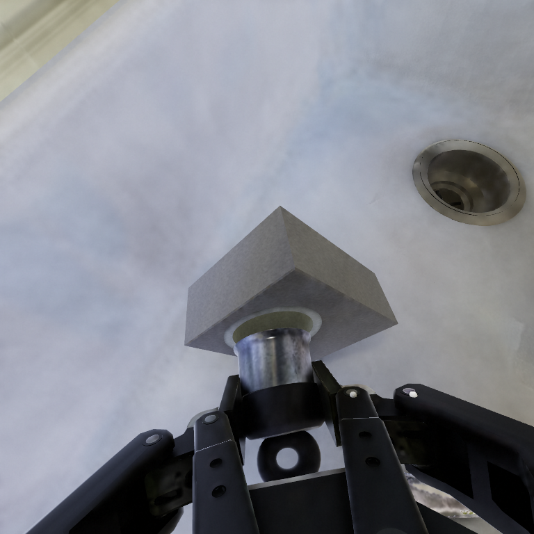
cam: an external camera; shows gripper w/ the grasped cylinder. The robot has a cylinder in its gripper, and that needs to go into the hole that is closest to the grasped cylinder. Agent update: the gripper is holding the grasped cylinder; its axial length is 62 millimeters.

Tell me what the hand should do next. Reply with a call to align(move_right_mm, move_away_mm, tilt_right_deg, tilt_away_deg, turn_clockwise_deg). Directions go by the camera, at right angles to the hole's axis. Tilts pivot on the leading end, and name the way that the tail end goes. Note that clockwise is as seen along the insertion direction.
align(1.3, -6.6, 0, -3, 0)
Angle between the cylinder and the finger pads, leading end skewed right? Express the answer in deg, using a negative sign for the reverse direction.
1.6
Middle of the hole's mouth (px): (273, 332)
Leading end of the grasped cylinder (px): (272, 344)
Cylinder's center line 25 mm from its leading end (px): (279, 394)
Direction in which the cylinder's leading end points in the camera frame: [-0.12, -0.81, 0.58]
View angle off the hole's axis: 65.3°
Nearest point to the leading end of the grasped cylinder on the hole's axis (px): (274, 338)
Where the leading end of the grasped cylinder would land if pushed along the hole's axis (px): (271, 337)
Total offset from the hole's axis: 6.7 mm
